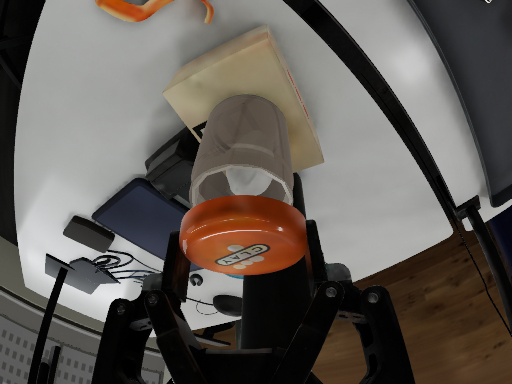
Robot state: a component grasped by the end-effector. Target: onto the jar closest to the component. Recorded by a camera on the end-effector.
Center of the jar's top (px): (241, 203)
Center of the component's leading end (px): (244, 231)
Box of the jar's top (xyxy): [191, 166, 291, 232]
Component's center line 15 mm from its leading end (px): (243, 255)
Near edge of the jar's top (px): (243, 165)
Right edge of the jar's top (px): (291, 207)
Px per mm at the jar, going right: 1.6
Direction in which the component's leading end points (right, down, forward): [-0.02, -0.79, 0.61]
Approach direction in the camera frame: [0.02, -0.73, 0.68]
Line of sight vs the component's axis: 61 degrees
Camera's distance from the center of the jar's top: 17.0 cm
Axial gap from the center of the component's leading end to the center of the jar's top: 23.4 mm
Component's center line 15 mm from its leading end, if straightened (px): (242, 254)
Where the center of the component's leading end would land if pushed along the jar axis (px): (245, 201)

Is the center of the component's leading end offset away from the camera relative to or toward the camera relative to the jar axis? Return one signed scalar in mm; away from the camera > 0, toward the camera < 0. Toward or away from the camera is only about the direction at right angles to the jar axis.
-3.0

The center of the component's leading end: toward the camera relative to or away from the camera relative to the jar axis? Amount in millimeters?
Toward, 3.0 mm

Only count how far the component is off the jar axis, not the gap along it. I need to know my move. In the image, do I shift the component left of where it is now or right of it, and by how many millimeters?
Left of it, 2.8 mm

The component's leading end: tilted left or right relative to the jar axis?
Left

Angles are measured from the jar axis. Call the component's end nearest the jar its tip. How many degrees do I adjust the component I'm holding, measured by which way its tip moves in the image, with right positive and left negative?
3°

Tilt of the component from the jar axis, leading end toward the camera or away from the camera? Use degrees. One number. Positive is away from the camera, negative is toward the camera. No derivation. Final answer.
-6

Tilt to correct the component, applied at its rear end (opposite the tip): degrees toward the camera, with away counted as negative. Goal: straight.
6°
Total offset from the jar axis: 4.1 mm
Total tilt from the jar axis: 6 degrees
